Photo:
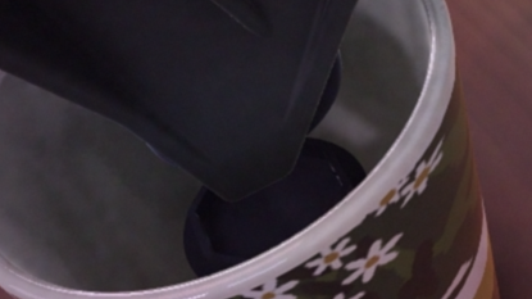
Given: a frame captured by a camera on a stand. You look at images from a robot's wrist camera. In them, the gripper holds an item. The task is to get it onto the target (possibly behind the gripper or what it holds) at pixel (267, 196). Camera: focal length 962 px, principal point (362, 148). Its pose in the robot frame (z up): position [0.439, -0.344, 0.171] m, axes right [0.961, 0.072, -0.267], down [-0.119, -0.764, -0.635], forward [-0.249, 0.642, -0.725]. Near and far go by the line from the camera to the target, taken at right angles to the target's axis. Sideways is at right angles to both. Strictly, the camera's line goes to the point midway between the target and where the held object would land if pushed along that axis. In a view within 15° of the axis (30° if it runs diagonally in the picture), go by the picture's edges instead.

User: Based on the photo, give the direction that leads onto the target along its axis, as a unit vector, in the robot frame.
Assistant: [0.00, 0.00, -1.00]
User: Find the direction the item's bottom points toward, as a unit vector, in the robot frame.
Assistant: [-0.03, 0.00, -1.00]
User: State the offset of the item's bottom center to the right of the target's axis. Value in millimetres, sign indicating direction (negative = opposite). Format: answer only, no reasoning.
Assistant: 4.7
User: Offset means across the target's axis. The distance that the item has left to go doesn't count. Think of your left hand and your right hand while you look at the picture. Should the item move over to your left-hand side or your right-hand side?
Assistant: It should move over to the left-hand side.
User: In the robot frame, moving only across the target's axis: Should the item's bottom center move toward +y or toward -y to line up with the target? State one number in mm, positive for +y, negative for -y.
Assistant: -9.1
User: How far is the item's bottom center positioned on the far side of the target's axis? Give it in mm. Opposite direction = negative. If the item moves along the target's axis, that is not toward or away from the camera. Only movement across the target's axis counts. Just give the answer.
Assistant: 7.8
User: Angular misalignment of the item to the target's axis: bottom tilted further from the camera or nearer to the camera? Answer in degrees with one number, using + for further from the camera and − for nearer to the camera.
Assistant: 1
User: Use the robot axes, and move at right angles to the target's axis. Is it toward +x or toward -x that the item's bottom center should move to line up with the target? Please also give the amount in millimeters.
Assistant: 0.3 mm -x
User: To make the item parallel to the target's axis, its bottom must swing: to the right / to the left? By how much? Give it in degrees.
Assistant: 1° right
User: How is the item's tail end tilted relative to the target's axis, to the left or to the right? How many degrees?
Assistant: 1° right
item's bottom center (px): (240, 89)
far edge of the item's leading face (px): (208, 32)
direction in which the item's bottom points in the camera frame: [0.24, 0.64, 0.73]
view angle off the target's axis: 43°
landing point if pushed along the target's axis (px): (276, 157)
